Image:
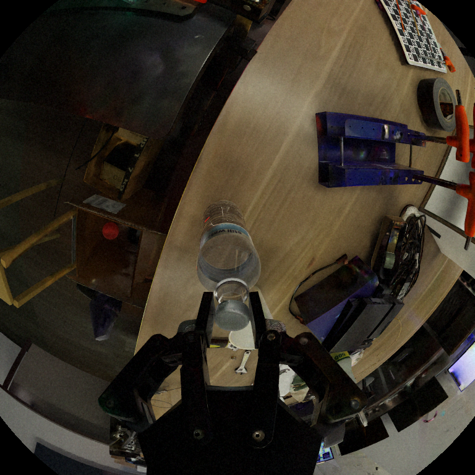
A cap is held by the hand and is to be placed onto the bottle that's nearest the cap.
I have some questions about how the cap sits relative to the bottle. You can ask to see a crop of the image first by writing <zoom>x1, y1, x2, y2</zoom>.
<zoom>190, 260, 290, 360</zoom>
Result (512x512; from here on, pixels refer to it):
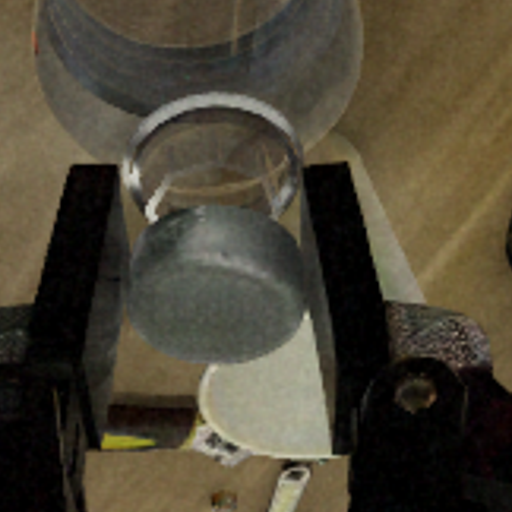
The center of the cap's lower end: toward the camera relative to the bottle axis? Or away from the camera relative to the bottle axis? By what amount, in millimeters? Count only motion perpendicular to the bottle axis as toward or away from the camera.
Away, 3.3 mm
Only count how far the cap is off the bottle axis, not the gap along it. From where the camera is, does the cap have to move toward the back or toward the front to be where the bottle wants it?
front
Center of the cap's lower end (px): (216, 263)
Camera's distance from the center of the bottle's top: 16.3 cm
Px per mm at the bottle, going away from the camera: 4.6
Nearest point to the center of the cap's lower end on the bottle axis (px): (218, 247)
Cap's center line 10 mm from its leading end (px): (217, 315)
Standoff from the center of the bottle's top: 8.0 mm
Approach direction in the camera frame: [-0.09, -0.44, 0.89]
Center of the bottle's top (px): (214, 210)
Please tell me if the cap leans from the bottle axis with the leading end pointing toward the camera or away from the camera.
Toward
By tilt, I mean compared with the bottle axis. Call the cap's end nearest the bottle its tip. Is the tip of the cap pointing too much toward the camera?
Yes
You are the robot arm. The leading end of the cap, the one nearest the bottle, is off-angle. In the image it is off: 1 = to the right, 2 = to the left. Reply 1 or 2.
1
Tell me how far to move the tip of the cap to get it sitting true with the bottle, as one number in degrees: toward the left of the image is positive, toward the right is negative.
4°
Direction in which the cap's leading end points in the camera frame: [-0.03, -0.49, 0.87]
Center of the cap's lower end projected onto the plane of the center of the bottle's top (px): (212, 226)
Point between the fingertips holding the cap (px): (214, 206)
